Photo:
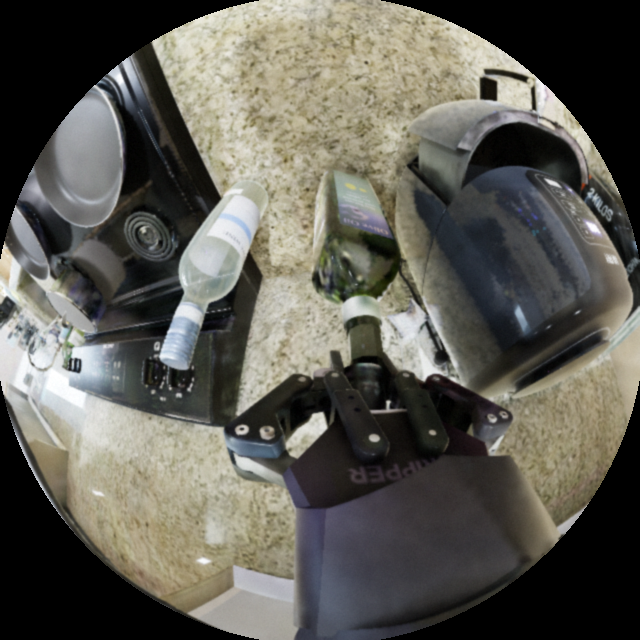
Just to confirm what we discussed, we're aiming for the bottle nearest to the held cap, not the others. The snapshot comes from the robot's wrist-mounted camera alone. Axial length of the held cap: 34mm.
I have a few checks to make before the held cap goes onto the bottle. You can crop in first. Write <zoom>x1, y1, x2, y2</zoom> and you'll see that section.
<zoom>320, 320, 420, 420</zoom>
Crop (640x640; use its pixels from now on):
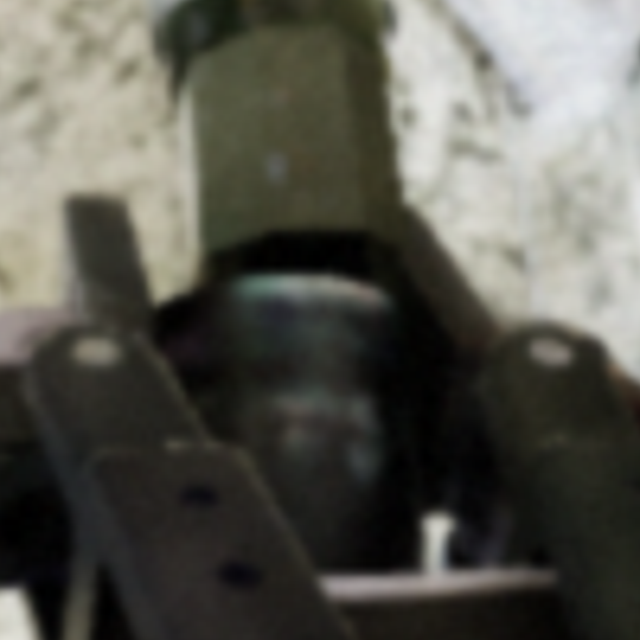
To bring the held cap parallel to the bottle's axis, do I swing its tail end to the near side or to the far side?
Far side
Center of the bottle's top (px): (300, 275)
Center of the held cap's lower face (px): (263, 337)
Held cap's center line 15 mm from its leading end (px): (272, 464)
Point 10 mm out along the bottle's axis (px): (307, 357)
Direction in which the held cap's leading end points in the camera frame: [0.01, -0.79, 0.61]
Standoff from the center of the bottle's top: 7 mm
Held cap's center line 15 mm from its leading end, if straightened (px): (271, 467)
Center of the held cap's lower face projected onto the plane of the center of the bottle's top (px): (258, 278)
